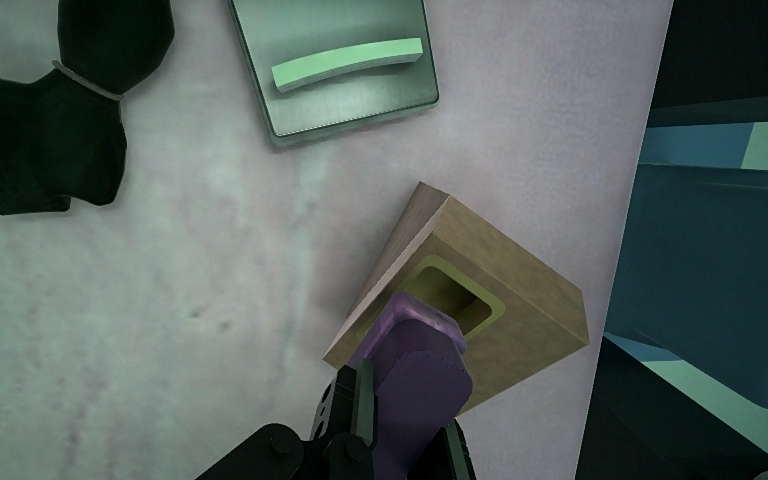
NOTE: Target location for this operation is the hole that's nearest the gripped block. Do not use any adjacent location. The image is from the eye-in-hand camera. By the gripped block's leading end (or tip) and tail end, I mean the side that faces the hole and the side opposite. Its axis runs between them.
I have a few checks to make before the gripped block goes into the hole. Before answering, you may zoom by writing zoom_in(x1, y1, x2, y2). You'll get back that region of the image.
zoom_in(240, 150, 530, 440)
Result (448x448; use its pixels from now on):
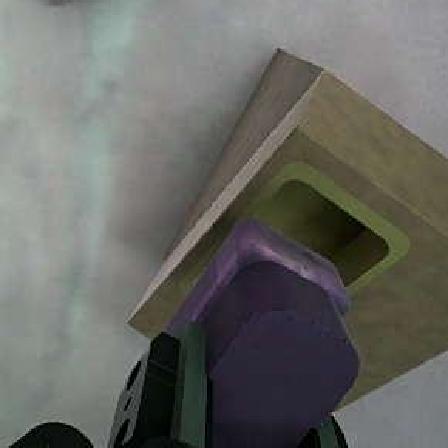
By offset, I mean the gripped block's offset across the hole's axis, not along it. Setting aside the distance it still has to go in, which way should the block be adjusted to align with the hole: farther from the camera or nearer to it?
Nearer
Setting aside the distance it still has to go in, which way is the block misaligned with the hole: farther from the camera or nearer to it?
Farther
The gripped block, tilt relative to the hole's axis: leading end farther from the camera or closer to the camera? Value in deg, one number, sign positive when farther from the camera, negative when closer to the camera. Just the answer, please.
24
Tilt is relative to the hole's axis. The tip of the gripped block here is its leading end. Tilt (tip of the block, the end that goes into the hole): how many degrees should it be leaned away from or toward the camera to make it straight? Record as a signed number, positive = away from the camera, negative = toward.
-24°
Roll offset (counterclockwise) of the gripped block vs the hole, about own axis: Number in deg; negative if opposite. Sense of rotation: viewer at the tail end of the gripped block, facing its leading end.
1
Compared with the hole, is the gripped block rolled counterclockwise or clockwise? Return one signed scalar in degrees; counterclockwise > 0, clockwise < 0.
1
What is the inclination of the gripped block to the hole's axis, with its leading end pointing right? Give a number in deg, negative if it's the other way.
-17
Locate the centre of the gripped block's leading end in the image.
(231, 326)
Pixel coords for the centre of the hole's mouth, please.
(280, 269)
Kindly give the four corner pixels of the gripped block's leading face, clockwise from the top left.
(243, 209), (340, 265), (220, 430), (125, 384)
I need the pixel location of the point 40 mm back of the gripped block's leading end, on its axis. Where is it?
(243, 434)
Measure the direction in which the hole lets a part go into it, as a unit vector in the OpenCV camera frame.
[0.34, -0.51, 0.79]
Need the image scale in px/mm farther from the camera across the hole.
2.2
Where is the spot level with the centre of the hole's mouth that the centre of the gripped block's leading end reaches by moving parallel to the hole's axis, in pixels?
(257, 264)
